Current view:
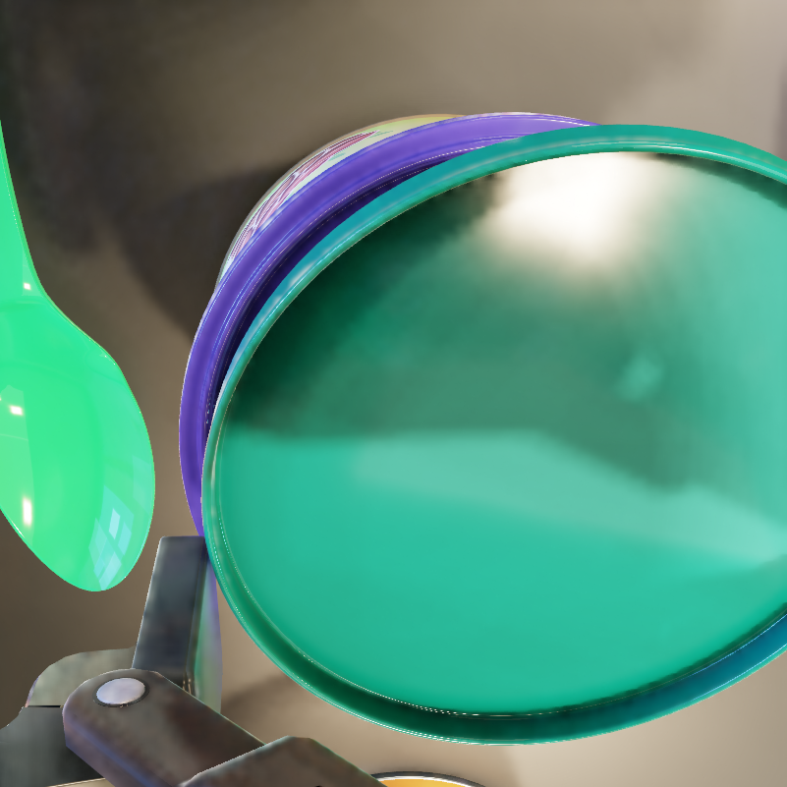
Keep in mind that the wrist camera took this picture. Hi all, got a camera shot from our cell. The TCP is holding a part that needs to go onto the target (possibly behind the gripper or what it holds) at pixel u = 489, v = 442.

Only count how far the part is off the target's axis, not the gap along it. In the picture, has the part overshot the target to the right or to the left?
It has overshot to the right.
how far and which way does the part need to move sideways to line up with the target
3.9 mm left
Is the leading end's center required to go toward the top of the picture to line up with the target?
no
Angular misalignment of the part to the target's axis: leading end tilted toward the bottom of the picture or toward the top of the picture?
up
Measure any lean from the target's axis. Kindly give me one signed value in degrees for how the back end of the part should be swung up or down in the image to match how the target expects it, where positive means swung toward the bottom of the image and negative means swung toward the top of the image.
-10°
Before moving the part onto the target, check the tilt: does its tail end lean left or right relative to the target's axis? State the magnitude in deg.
3° left
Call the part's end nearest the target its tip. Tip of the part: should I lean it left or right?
Left.
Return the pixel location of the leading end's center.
(550, 465)
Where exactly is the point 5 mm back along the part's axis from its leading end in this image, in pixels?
(558, 487)
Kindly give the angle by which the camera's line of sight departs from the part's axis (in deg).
36
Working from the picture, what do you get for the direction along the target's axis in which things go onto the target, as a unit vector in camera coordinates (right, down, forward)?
[-0.06, -0.43, 0.90]
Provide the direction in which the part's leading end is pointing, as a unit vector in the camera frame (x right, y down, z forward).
[-0.01, -0.58, 0.81]
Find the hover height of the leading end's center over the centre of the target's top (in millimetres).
17.0
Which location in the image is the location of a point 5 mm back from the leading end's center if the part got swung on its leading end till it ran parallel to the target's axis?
(561, 481)
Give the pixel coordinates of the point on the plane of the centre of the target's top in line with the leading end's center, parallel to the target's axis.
(518, 416)
